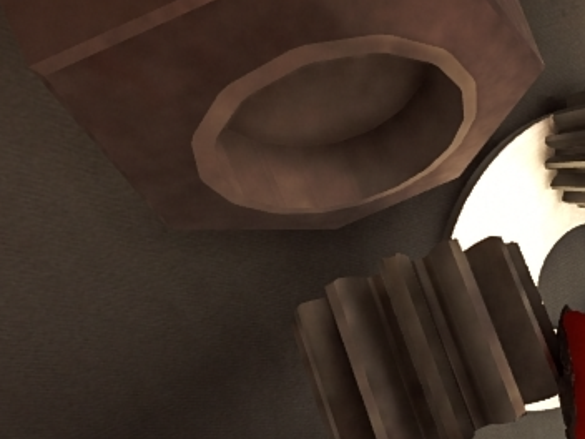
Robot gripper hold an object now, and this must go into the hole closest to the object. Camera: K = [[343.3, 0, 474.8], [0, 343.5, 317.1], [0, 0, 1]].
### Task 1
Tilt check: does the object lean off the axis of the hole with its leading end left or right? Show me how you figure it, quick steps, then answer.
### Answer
Leading end at (412, 289)
20 mm back along its center line: (450, 390)
If it were straight, that would be at (453, 386)
The difference has a component of 4.1 px left
At about 5.44 px/mm, that's 4.1 / 5.44 = 0.8 mm
Its rear end leans asin(0.8 / 20) = 2° that way, so its leading end points right
Answer: right
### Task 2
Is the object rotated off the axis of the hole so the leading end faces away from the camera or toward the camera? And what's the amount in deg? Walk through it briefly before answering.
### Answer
If it were straight, the object would be seen about 84° from end-on
It's seen about 76° from end-on
Its rear end leans 84 - 76 = 8° toward the camera, so its leading end points away from the camera
Answer: away, 8 deg
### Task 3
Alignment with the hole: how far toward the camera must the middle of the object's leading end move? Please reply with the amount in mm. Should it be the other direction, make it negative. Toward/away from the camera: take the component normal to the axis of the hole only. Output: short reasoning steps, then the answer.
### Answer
Leading end at (412, 289), hole at (355, 151)
Gap along the axis ≈ 27.5 mm
Pushed straight in, it lands at (355, 151)
Its miss has a component of 0.2 px toward the camera
Scale that way ≈ 2.93 px/mm
Offset = 0.2 / 2.93 = 0.1 mm
Answer: -0.1
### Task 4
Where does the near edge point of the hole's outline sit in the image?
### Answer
(317, 61)
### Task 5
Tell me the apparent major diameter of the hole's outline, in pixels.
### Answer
255 px
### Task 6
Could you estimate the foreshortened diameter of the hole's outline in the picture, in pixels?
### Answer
144 px
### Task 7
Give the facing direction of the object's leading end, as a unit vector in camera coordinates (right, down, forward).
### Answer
[-0.36, -0.93, 0.11]
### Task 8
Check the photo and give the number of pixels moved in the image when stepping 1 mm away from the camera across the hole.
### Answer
2.9
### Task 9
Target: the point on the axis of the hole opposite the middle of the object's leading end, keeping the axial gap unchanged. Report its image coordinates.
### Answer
(412, 289)
